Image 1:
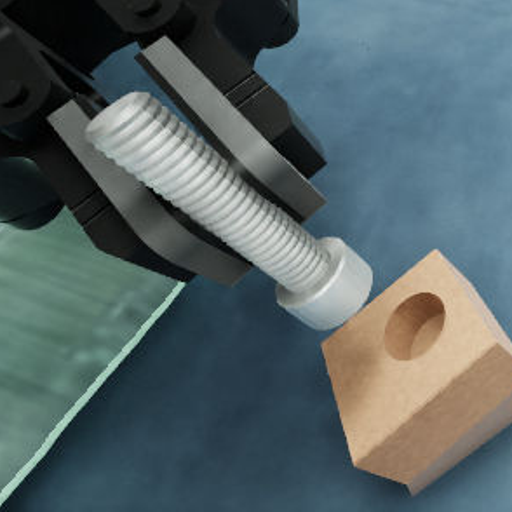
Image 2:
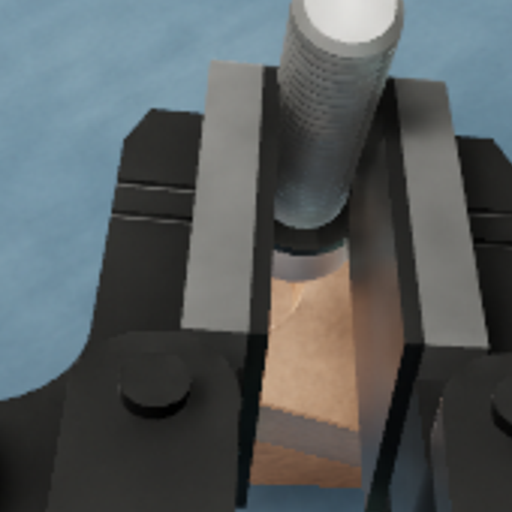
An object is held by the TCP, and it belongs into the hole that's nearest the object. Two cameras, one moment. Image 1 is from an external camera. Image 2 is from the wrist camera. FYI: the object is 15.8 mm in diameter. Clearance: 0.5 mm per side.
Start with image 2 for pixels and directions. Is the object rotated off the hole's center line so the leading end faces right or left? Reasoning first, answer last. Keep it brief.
Leading end at (294, 221)
30 mm back along its center line: (323, 106)
If it were straight, that would be at (341, 110)
The difference has a component of 17.5 px left
At about 10.36 px/mm, that's 17.5 / 10.36 = 1.7 mm
Its back end leans asin(1.7 / 30) = 3° that way, so its leading end points right
So: right
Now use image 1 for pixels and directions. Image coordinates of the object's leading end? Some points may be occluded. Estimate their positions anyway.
(341, 296)
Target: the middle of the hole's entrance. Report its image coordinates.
(414, 325)
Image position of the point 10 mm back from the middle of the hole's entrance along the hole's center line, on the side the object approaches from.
(388, 305)
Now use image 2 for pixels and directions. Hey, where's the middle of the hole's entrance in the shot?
(241, 273)
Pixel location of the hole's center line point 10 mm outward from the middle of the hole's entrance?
(250, 246)
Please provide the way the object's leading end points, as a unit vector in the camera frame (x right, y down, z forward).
[-0.16, 0.38, 0.91]
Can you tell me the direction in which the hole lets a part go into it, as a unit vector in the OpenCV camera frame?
[-0.21, 0.36, 0.91]
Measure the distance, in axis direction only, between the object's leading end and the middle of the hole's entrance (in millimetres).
20.8 mm
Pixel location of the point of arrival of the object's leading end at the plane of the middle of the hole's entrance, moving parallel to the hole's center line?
(270, 277)
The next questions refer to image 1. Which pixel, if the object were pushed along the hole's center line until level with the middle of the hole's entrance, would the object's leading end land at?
(401, 337)
